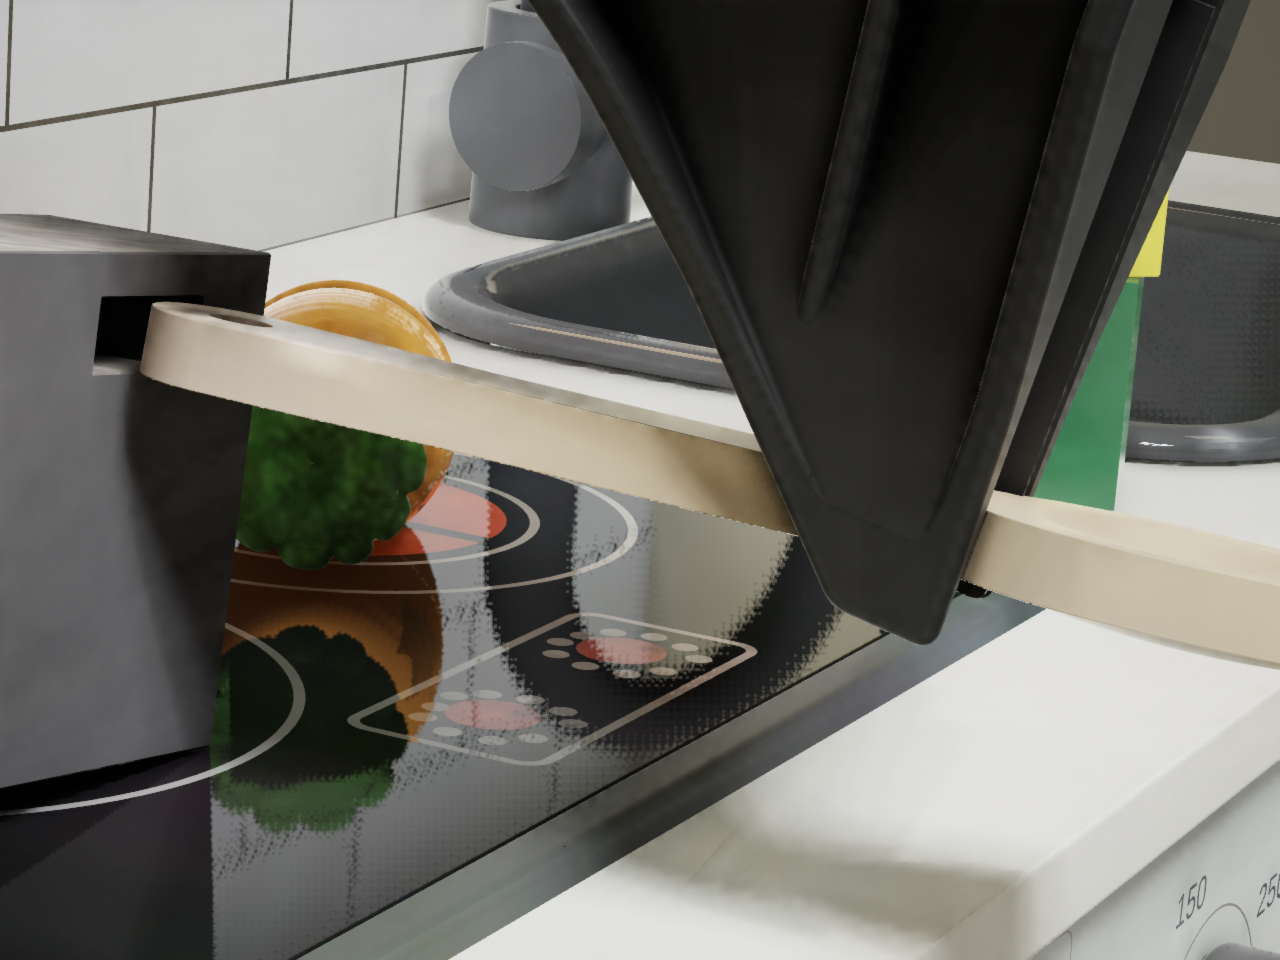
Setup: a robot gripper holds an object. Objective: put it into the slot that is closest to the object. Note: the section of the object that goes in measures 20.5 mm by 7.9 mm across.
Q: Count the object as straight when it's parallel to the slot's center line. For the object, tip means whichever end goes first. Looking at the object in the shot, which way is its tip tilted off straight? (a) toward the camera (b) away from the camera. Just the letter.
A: a

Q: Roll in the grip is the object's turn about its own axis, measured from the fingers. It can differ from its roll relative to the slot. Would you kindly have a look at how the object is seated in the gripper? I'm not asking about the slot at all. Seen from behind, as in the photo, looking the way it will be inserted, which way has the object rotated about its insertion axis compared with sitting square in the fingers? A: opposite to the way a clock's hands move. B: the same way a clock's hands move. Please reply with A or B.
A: B

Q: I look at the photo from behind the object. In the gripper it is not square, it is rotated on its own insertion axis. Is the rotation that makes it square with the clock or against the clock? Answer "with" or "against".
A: against

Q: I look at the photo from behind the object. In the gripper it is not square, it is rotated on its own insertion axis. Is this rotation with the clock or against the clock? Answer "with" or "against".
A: with

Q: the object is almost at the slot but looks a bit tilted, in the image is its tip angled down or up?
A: its tip is angled up.

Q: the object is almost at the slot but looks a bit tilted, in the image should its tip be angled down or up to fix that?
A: its tip should be angled down.
